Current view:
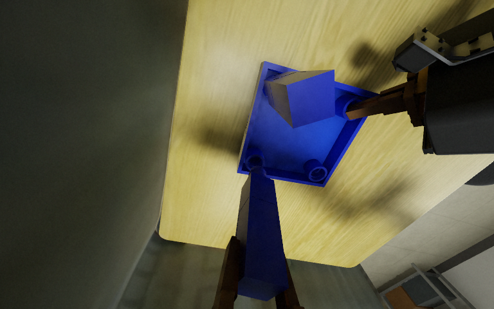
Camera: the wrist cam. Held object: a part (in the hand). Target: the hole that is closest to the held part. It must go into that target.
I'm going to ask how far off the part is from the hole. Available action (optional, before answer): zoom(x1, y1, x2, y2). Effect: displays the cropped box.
zoom(210, 120, 330, 240)
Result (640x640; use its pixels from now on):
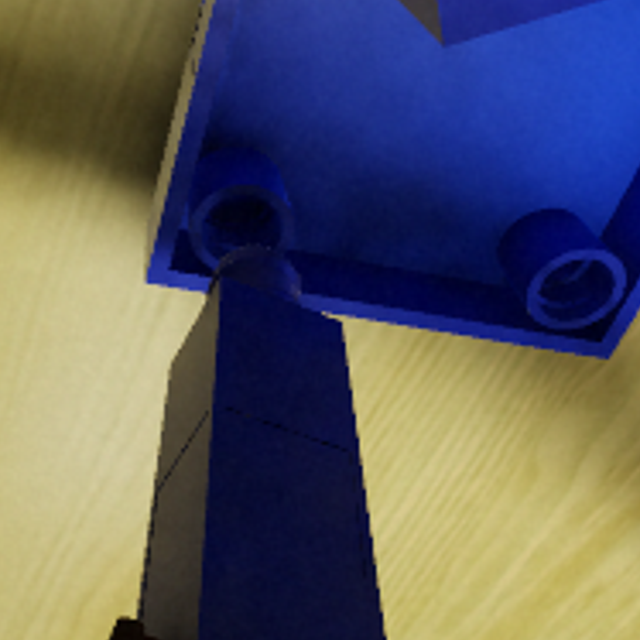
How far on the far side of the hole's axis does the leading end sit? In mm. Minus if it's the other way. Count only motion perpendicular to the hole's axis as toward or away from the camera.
-8.0
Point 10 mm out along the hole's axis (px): (245, 249)
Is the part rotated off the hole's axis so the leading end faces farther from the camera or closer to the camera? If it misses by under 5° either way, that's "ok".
ok
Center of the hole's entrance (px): (241, 231)
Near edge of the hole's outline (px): (235, 195)
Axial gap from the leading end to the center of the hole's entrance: 34.8 mm
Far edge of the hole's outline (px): (247, 264)
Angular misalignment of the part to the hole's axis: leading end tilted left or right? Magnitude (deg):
6.7° right
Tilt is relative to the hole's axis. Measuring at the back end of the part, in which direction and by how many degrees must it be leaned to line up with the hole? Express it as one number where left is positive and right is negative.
-6.7°
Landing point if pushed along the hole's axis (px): (241, 207)
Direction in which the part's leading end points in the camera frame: [0.06, -0.52, 0.85]
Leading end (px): (254, 276)
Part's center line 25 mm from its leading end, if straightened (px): (266, 340)
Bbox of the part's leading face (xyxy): [214, 243, 293, 307]
